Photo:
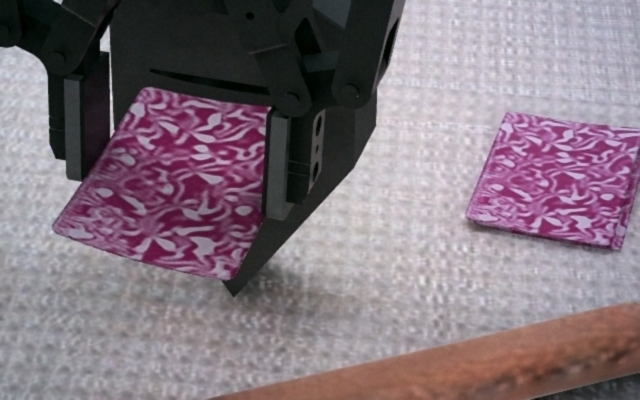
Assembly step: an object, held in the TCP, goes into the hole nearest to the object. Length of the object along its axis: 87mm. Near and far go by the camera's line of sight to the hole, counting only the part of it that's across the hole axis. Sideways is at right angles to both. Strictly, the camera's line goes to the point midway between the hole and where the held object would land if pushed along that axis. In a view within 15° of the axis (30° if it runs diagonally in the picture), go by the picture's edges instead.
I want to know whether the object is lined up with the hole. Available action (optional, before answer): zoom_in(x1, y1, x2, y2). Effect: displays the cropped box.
zoom_in(140, 0, 450, 310)
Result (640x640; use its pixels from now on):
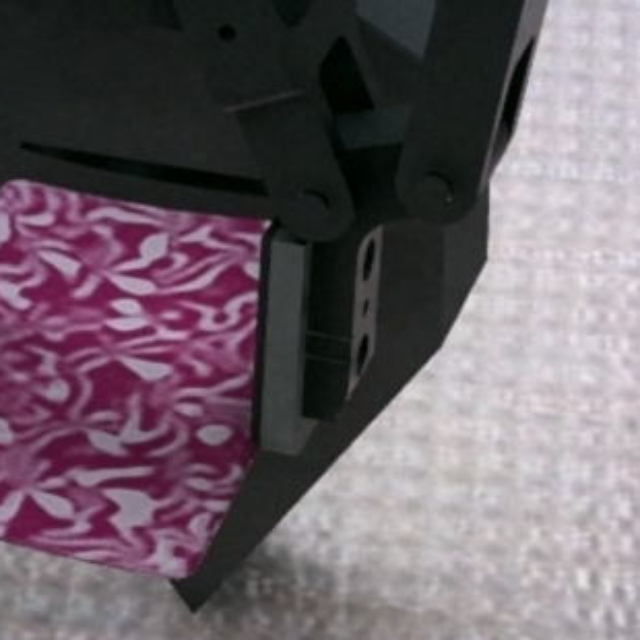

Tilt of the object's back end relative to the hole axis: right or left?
right

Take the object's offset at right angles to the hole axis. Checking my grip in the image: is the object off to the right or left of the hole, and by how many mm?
Right, 1 mm

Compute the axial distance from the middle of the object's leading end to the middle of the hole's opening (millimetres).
18 mm

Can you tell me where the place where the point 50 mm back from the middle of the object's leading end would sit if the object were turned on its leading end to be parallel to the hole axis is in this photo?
(76, 361)

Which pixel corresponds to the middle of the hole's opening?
(188, 177)

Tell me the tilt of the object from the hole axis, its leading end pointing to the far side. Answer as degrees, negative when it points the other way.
-5

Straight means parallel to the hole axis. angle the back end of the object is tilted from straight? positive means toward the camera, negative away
-5°

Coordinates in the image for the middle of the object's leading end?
(178, 205)

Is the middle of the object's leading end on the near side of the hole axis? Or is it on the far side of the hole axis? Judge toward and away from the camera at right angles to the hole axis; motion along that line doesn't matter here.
near side

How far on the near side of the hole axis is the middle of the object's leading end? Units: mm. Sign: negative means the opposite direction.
6

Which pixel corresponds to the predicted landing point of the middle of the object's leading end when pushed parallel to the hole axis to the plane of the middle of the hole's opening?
(212, 153)

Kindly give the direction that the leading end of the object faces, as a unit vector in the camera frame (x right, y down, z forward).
[0.26, -0.59, 0.76]

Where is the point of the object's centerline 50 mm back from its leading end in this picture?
(80, 389)

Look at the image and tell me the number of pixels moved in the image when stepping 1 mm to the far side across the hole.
5.1
